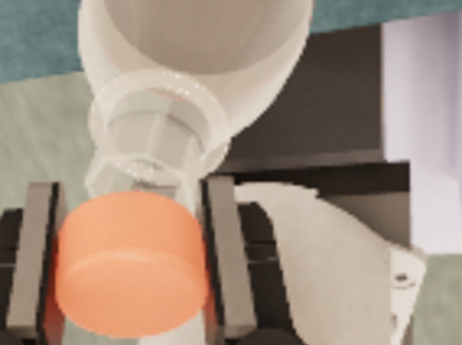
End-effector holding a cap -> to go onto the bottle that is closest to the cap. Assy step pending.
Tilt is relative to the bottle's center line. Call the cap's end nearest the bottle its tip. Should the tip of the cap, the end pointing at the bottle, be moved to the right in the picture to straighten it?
Yes
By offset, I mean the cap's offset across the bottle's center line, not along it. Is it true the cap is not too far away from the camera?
No
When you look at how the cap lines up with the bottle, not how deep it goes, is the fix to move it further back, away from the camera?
No
